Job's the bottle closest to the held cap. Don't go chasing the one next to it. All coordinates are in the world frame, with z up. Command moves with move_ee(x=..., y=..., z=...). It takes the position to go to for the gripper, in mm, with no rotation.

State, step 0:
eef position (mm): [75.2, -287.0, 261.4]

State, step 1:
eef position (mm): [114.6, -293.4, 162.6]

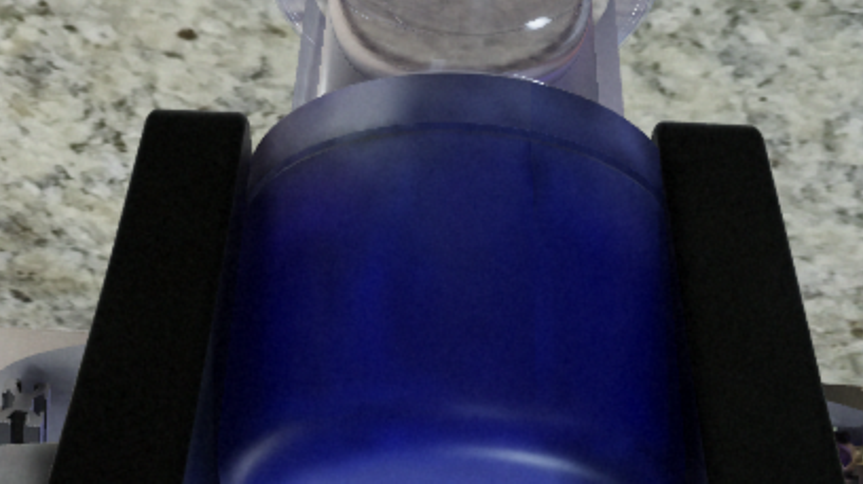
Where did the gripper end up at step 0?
[75.2, -287.0, 261.4]
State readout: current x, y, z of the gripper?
[114.6, -293.4, 162.6]
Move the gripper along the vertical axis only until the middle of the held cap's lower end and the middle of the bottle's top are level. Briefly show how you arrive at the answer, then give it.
Now at [114.6, -293.4, 162.6]
Move by [0.0, 0.0, -2.3]
x: 114.6 + 0.0 = 114.6
y: -293.4 + 0.0 = -293.4
z: 162.6 - 2.3 = 160.3
Answer: move_ee(x=114.6, y=-293.4, z=160.3)
